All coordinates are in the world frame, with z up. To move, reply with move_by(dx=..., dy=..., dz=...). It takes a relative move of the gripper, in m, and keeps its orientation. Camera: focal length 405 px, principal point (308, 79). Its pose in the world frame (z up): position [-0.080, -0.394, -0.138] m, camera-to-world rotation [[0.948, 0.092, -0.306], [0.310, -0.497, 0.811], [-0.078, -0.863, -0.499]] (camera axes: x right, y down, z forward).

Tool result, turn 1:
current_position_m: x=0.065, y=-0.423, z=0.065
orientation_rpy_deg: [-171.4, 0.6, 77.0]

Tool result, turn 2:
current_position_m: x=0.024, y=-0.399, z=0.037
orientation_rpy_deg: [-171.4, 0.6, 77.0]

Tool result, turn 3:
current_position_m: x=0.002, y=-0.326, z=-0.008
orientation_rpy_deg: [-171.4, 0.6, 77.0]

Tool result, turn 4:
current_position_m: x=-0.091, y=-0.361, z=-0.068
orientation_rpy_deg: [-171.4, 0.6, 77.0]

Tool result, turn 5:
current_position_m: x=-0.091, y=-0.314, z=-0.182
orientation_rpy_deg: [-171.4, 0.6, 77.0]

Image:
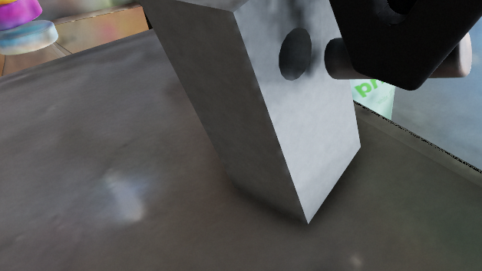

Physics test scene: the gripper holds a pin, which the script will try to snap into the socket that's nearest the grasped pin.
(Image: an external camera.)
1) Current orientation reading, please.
[-171.4, 0.6, 77.0]
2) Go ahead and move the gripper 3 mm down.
move_by(dx=0.000, dy=0.000, dz=-0.003)
